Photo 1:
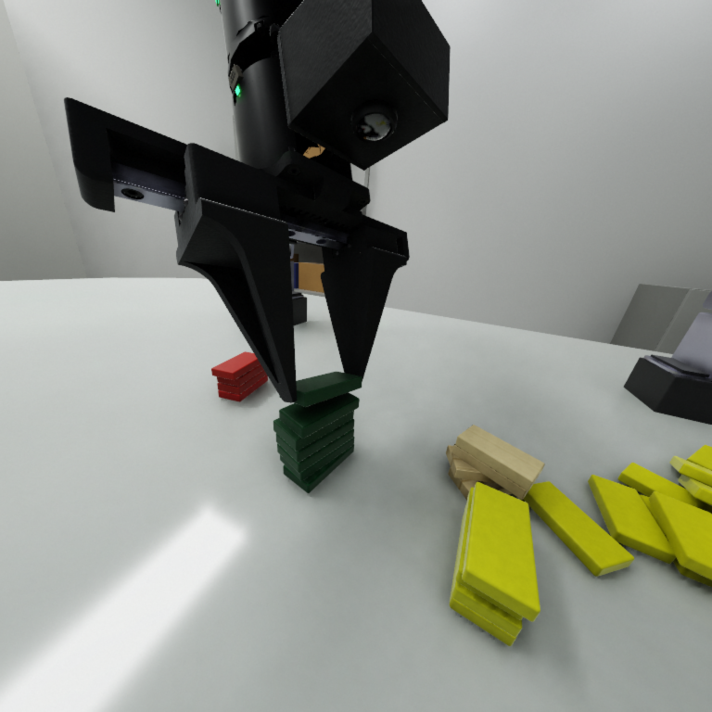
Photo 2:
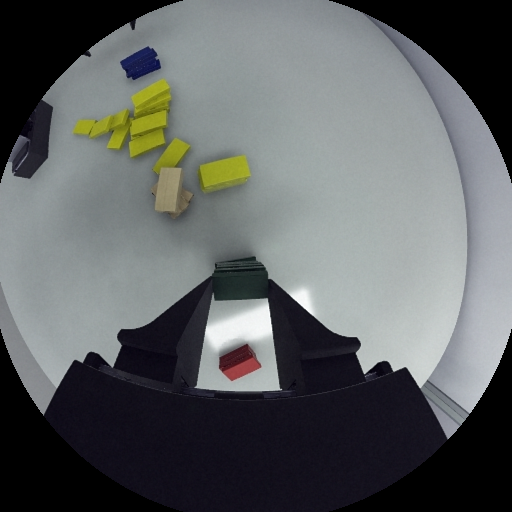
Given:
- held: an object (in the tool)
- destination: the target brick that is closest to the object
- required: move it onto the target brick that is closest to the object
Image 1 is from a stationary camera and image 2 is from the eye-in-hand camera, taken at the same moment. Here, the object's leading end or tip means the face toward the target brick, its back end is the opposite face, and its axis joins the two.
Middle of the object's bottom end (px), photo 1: (323, 392)
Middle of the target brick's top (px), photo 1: (321, 403)
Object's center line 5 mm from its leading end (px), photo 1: (323, 383)
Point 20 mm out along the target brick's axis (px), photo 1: (323, 371)
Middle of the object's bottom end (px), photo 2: (240, 283)
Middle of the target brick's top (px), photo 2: (240, 281)
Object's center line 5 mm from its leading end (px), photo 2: (240, 287)
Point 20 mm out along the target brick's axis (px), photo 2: (242, 290)
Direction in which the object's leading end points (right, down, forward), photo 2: [-0.06, -0.36, 0.93]
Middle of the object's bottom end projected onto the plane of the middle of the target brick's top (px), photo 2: (239, 281)
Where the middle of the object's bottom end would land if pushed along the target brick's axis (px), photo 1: (322, 403)
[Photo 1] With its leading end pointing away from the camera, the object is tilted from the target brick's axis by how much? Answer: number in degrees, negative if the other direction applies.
-13
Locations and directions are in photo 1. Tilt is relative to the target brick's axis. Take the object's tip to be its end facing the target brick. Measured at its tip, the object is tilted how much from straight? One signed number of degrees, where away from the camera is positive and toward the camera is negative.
-13°
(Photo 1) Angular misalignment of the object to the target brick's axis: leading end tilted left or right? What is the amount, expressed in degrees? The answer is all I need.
Right, 3°
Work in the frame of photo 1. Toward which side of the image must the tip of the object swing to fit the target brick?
Left
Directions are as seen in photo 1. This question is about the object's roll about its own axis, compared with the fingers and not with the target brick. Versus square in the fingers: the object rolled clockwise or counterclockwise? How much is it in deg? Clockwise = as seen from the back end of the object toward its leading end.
Counterclockwise, 6°
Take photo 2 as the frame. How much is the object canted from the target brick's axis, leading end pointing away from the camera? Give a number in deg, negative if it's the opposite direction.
-10
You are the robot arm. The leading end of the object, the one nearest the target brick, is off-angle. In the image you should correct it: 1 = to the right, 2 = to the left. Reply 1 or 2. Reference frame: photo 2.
2
